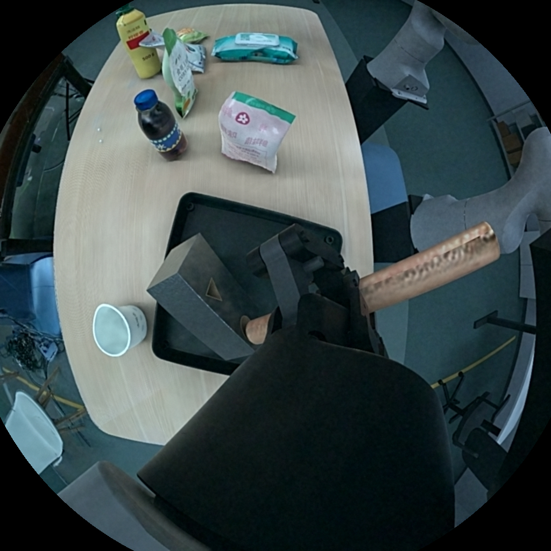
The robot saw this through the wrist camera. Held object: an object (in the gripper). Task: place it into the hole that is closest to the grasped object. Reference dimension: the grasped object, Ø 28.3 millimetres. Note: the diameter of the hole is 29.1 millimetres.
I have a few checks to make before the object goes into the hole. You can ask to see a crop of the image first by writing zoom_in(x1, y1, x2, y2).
zoom_in(220, 290, 320, 390)
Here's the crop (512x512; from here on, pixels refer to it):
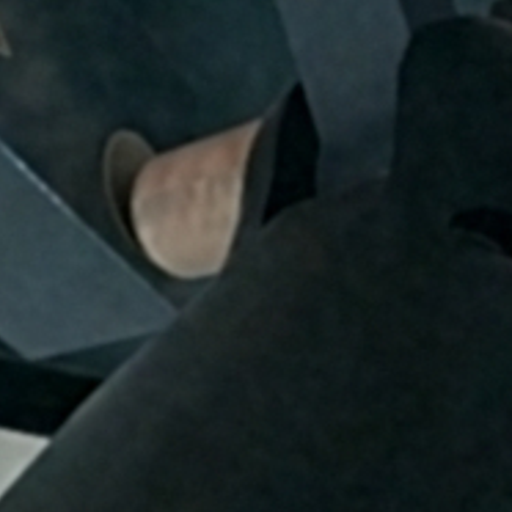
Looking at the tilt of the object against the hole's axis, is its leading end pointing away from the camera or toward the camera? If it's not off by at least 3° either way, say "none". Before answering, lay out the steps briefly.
If it were straight, the object would be seen about 65° from end-on
It's seen about 43° from end-on
Its back end leans 65 - 43 = 22° toward the camera, so its leading end points away from the camera
Final answer: Away
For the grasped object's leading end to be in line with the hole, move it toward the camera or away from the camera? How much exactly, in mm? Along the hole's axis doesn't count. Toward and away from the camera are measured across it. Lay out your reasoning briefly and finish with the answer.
Leading end at (179, 216), hole at (142, 195)
Gap along the axis ≈ 15.1 mm
Pushed straight in, it lands at (121, 233)
Its miss has a component of 30.4 px toward the camera
Scale that way ≈ 1.99 px/mm
Offset = 30.4 / 1.99 = 15.3 mm
Final answer: 15.3 mm away
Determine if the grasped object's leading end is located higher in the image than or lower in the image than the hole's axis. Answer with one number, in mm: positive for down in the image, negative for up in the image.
+7.0
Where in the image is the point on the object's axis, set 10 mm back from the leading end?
(209, 207)
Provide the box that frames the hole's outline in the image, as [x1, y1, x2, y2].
[108, 137, 173, 253]
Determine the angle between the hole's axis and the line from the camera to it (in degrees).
63
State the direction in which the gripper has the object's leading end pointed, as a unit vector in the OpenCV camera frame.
[-0.71, 0.37, 0.59]
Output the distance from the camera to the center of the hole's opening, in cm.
26.5 cm
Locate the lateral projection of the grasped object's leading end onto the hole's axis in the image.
(196, 178)
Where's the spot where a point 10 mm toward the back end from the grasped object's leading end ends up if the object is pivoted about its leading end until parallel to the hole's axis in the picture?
(218, 203)
